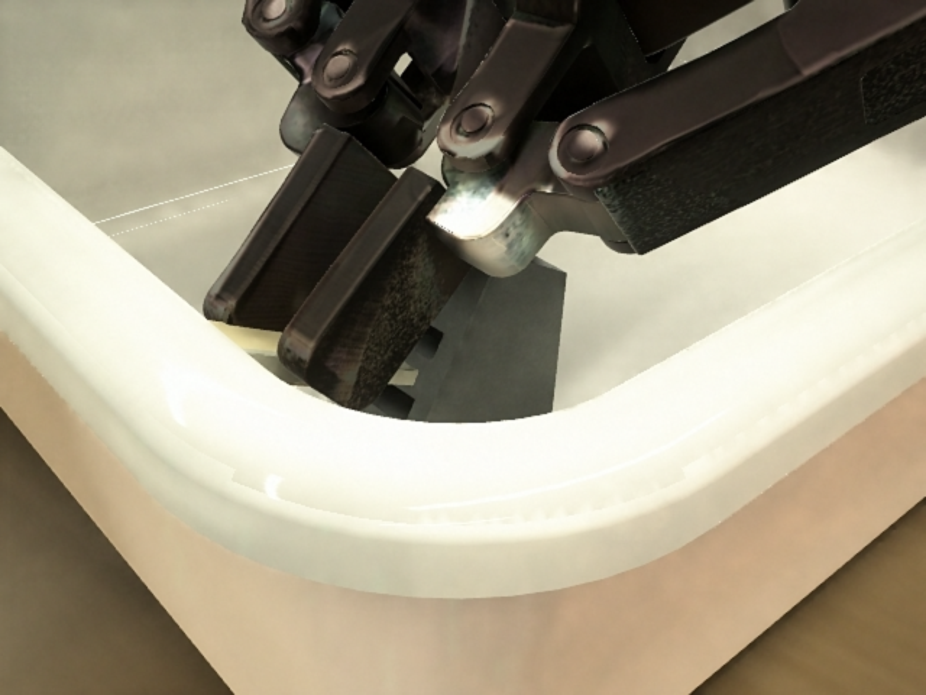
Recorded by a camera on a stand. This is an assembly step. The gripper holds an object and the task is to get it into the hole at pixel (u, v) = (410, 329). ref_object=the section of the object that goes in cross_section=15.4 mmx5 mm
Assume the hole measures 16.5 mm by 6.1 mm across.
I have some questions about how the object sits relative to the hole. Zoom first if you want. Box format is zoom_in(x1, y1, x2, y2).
zoom_in(140, 130, 560, 550)
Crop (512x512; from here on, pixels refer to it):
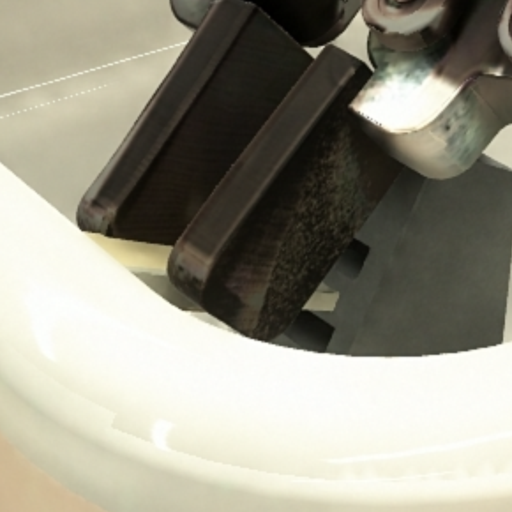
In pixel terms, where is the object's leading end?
[308, 286]
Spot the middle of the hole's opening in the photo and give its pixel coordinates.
[329, 242]
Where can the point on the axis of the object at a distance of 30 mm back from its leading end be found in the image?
[178, 274]
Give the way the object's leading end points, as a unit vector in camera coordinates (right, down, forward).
[0.52, 0.07, 0.85]
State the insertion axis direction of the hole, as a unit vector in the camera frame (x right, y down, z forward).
[0.63, 0.10, 0.77]
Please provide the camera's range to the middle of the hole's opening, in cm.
20.5 cm
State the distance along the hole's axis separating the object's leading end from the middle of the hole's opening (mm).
7.8 mm
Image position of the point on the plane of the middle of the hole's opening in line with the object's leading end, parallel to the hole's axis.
[341, 290]
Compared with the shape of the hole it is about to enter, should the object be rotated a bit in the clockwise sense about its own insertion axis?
Yes
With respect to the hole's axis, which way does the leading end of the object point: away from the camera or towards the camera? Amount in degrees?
Away, 8°
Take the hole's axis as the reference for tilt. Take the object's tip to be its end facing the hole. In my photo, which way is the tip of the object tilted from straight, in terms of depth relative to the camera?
Away from the camera
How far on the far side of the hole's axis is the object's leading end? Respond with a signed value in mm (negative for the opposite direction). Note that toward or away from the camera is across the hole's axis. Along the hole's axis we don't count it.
-4.2
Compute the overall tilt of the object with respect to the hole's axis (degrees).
8°
